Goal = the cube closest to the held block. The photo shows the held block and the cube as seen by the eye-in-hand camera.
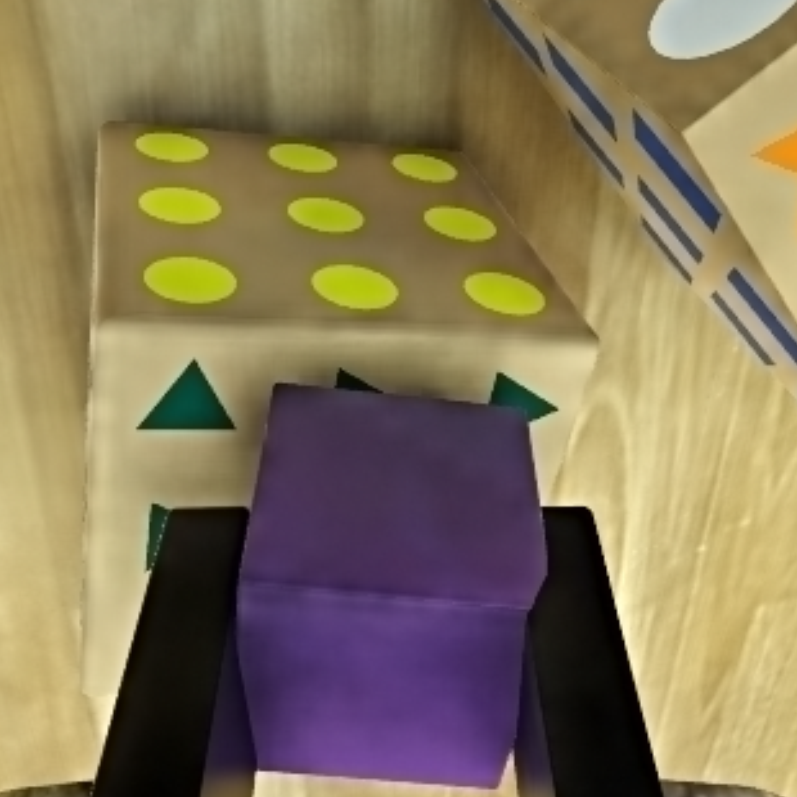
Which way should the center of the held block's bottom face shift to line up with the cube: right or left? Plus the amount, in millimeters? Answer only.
Left, 7 mm
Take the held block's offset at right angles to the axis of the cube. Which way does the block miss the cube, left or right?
right
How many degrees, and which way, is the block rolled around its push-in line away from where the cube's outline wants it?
4° counterclockwise.
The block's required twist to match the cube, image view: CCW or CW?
CW
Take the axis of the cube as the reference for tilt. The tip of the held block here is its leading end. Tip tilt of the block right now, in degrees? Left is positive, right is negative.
-14°
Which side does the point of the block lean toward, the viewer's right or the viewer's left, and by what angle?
The viewer's right, 14°
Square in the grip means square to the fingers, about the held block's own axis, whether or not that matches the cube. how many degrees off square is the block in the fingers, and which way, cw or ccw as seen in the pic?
8° cw
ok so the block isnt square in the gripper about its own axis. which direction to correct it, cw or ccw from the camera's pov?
ccw
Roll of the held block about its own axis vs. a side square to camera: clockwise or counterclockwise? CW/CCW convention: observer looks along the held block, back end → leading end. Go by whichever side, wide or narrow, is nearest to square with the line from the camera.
Clockwise
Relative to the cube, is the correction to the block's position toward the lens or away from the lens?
Away from the lens
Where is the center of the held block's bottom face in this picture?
(386, 486)
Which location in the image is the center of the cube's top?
(333, 532)
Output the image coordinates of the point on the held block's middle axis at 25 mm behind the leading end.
(380, 695)
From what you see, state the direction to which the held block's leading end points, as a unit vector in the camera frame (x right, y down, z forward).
[0.01, -0.57, 0.82]
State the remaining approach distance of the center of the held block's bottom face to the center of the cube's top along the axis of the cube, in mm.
5 mm
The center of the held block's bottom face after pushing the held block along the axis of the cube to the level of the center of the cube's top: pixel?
(375, 454)
